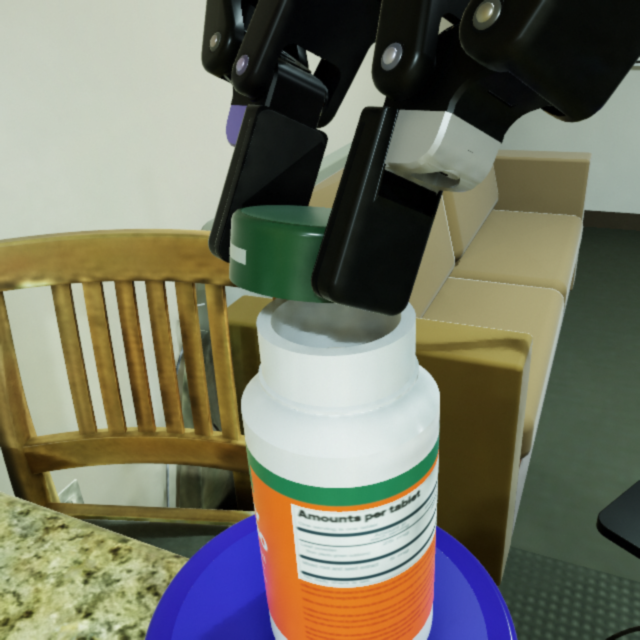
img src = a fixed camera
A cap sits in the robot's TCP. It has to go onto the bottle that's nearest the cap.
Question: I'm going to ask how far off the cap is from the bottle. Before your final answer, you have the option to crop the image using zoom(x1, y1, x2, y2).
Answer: zoom(80, 130, 430, 480)
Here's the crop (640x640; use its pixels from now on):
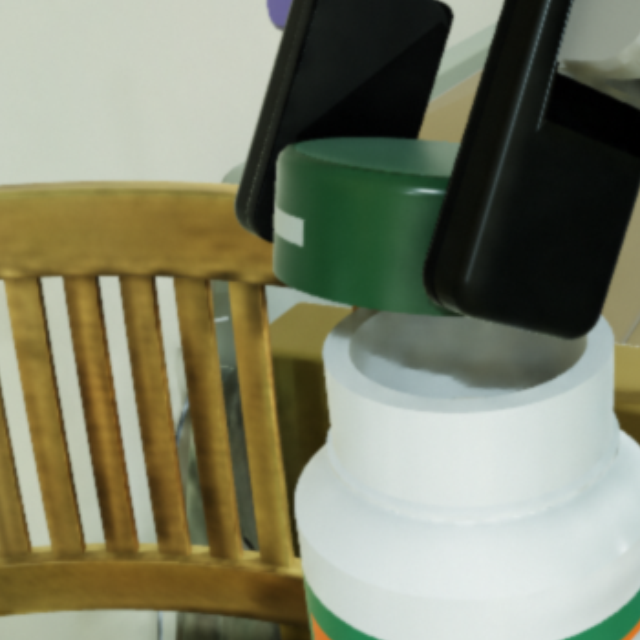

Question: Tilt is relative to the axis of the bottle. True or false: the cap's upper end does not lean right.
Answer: false

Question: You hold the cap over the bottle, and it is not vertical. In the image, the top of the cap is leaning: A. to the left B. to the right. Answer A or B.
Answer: B

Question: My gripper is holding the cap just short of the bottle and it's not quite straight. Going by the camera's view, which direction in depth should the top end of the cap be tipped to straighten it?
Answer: Toward the camera

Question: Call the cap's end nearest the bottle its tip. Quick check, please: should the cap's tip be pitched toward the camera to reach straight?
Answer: No

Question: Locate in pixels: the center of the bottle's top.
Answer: (467, 339)

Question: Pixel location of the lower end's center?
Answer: (425, 276)

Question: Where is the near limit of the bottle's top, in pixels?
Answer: (474, 413)

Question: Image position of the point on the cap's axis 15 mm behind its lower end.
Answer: (434, 157)

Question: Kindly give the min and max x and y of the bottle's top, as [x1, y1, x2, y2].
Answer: [323, 281, 613, 413]

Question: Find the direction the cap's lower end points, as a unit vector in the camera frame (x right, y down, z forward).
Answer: [-0.08, 0.96, 0.28]

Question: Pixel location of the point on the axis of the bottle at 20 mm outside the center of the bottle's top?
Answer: (459, 193)

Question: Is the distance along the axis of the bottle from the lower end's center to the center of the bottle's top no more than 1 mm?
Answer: no

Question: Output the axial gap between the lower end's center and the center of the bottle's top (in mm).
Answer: 9.3 mm

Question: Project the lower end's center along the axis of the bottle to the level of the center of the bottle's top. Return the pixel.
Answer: (429, 341)

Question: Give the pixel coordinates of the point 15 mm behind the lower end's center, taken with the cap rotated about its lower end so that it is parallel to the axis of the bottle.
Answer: (417, 162)
